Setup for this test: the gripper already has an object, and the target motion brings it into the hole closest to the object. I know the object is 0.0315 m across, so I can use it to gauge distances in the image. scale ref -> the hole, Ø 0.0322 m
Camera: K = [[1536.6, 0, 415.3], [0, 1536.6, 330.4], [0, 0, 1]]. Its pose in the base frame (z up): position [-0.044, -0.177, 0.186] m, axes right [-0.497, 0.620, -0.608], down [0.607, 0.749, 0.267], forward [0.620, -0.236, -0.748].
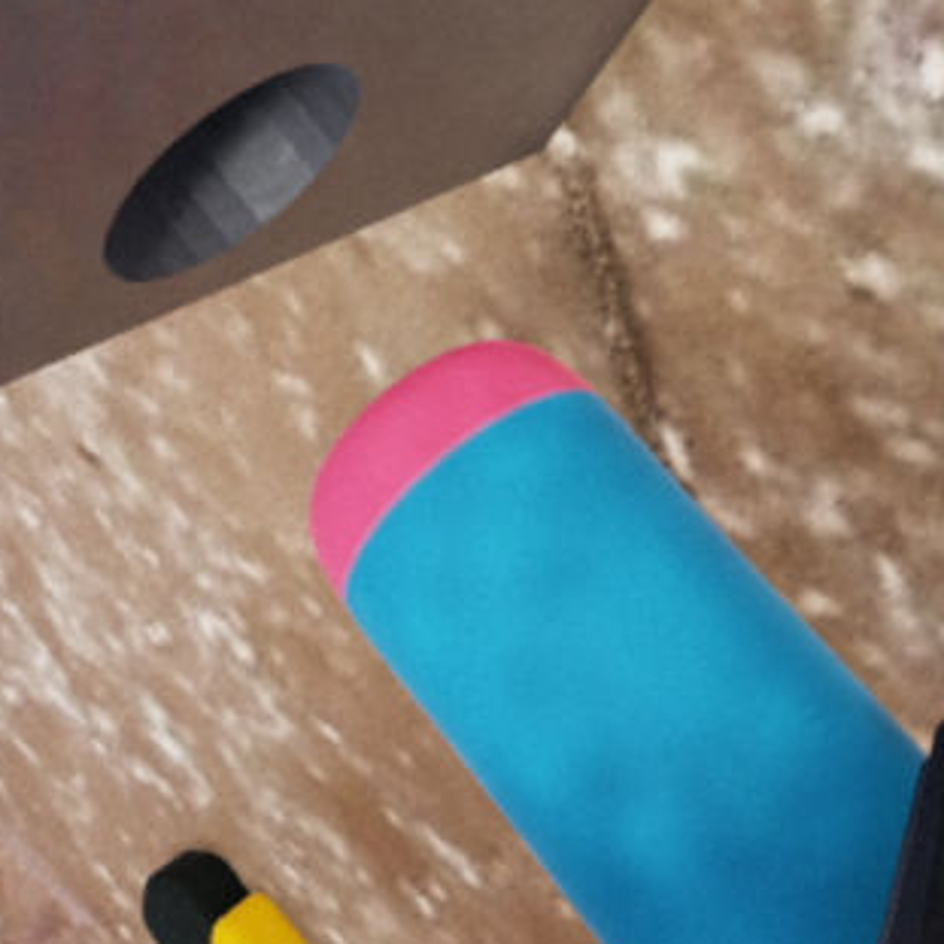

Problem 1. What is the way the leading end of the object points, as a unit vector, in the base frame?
[0.17, -0.97, -0.17]
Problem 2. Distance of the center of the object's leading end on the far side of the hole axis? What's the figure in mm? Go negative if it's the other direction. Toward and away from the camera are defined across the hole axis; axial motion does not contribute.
+0.8
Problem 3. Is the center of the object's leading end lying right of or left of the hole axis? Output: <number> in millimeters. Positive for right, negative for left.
-2.2
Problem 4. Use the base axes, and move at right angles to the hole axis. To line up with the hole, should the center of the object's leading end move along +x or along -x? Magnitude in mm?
-x, 2.1 mm
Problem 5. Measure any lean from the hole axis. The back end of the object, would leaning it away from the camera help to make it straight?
Yes
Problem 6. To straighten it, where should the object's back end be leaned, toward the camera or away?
It should be leaned away from the camera.
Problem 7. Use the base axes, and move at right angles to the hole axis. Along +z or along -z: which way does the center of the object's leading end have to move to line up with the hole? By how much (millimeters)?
-z, 0.9 mm
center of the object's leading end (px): [415, 432]
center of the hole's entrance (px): [235, 177]
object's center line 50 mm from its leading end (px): [764, 850]
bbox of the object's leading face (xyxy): [299, 329, 524, 528]
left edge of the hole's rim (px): [112, 276]
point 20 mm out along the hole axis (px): [354, 322]
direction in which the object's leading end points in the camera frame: [-0.58, -0.67, 0.46]
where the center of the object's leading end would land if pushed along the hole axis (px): [221, 192]
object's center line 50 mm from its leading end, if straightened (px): [756, 853]
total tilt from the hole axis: 14°
